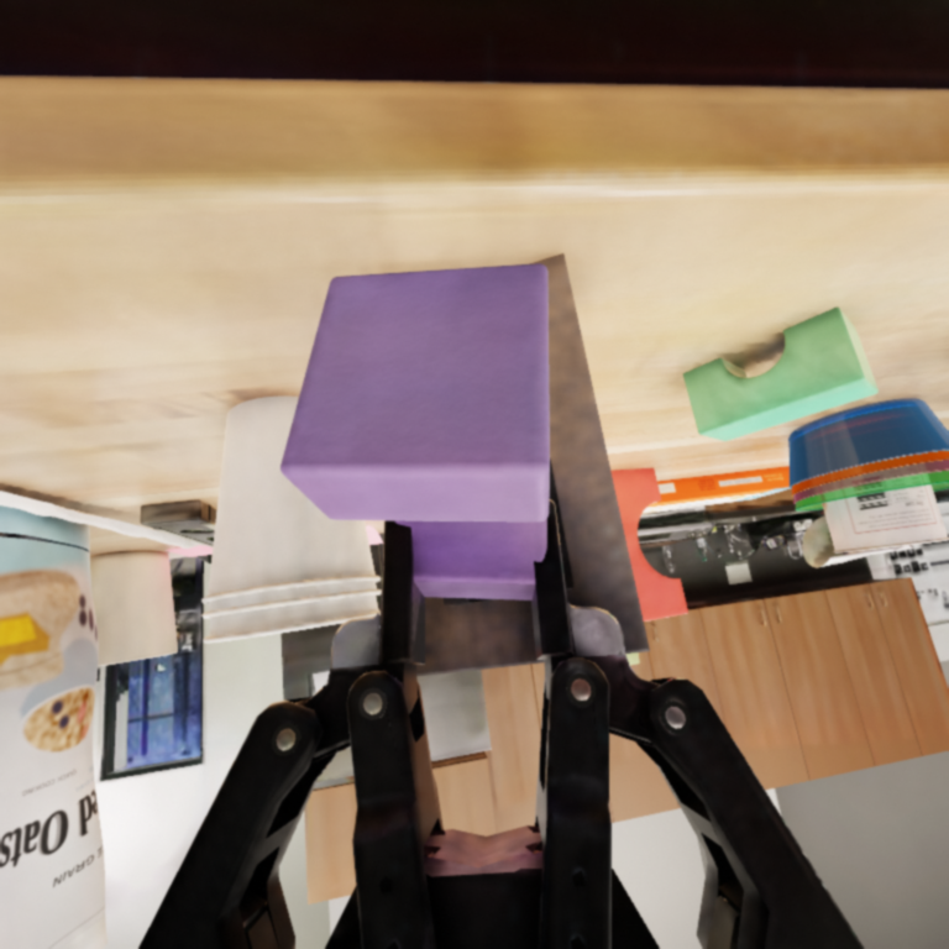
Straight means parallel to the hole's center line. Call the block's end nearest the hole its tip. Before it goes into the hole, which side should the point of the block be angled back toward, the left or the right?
It should be angled back toward the right.

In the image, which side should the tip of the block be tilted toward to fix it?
Right

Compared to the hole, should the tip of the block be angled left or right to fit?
Right.

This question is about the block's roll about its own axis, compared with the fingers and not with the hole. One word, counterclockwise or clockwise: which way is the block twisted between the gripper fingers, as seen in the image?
clockwise

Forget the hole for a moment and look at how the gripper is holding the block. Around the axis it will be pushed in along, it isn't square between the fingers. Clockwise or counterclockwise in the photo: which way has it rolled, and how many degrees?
clockwise, 6 degrees

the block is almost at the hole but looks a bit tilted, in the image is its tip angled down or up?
its tip is angled down.

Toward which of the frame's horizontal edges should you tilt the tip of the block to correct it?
Toward the top edge

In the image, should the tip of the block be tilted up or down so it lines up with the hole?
up

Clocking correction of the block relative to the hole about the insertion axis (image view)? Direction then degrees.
CCW 9 deg

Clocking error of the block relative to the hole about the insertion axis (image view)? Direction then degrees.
CW 9 deg

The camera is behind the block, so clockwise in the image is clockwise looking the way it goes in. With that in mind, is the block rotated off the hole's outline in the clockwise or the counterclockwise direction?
It's rotated off in the clockwise direction.

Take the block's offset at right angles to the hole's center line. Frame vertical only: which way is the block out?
Toward the bottom

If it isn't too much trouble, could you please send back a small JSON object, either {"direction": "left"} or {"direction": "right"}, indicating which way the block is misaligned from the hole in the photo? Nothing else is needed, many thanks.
{"direction": "left"}

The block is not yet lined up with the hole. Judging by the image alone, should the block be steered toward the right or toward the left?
Toward the right

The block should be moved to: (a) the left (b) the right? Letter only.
b
